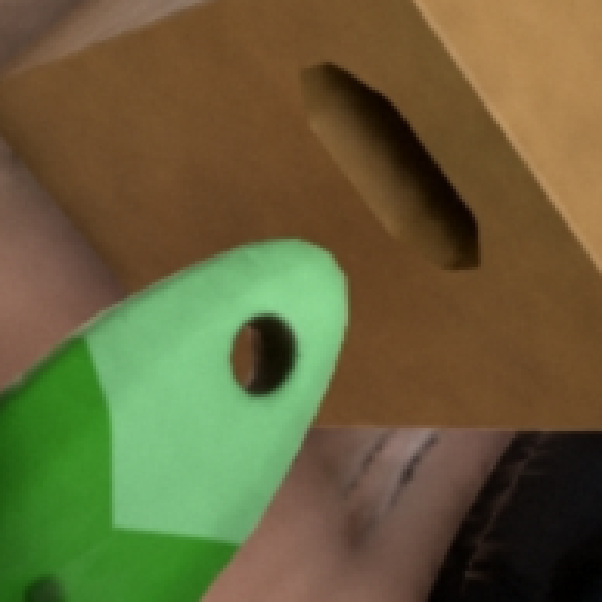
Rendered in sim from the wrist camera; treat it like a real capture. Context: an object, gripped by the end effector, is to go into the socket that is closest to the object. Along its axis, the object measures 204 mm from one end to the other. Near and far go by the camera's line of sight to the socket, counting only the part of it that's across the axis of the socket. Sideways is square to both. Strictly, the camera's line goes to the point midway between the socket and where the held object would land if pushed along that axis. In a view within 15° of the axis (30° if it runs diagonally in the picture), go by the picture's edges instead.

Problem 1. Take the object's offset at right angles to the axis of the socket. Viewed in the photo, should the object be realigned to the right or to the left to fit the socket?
Left
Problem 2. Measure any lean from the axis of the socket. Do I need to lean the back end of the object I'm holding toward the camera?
No.
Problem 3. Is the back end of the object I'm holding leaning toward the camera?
Yes.
